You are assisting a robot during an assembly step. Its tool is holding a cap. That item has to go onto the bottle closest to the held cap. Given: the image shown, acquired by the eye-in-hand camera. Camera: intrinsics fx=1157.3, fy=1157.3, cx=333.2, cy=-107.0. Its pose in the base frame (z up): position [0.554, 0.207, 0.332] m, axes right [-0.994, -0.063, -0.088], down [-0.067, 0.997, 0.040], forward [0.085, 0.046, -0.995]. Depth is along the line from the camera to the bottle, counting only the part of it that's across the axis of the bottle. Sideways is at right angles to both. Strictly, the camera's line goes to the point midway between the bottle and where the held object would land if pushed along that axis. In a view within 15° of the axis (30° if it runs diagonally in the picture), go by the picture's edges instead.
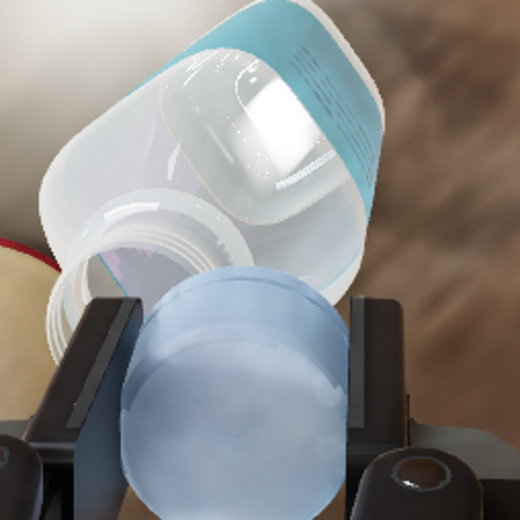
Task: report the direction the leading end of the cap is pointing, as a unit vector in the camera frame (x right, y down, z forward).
[0.02, -0.17, 0.99]
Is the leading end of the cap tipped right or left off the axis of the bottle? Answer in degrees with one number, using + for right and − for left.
-7
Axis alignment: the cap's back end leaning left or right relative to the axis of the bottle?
right
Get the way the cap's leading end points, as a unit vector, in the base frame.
[0.08, -0.12, -0.99]
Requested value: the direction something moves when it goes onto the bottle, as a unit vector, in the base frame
[0.00, 0.00, -1.00]
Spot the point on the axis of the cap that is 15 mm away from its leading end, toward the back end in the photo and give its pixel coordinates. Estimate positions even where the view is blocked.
(234, 436)
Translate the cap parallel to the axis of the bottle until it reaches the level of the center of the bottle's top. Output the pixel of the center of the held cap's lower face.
(257, 336)
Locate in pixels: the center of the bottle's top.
(132, 330)
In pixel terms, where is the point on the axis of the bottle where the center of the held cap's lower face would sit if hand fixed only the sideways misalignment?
(113, 361)
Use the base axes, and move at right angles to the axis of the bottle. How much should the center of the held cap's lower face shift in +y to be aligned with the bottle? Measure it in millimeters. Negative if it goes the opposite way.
+1.0
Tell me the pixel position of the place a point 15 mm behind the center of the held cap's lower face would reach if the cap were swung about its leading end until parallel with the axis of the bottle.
(225, 422)
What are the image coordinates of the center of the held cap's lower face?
(245, 368)
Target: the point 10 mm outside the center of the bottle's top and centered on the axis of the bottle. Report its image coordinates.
(114, 359)
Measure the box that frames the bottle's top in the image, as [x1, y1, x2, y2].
[44, 240, 221, 419]
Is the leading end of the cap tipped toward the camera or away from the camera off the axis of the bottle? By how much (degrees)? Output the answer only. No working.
toward, 5°
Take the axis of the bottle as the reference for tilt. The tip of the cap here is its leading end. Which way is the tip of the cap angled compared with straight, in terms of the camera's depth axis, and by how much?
Toward the camera, 5°
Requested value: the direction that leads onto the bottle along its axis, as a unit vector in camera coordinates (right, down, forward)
[0.09, -0.04, 1.00]
